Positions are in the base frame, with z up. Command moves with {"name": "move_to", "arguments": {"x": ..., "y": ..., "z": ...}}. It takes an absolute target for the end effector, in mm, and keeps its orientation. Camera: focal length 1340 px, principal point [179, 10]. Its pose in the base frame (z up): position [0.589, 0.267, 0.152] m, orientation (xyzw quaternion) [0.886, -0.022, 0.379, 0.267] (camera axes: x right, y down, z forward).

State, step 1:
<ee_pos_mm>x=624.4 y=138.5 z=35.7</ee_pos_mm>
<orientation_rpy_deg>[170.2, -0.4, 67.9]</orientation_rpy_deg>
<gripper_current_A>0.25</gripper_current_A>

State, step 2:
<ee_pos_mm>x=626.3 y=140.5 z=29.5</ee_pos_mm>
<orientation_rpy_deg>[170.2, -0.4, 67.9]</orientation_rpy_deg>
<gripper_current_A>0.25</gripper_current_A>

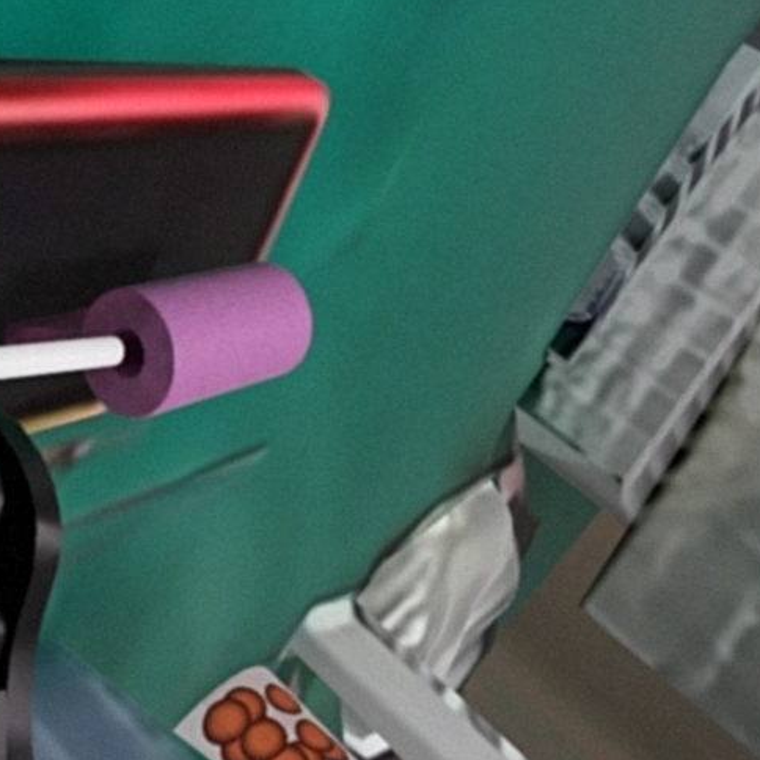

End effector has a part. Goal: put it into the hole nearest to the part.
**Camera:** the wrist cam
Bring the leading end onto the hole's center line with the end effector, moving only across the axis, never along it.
{"name": "move_to", "arguments": {"x": 626.2, "y": 140.0, "z": 30.3}}
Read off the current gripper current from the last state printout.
0.25 A
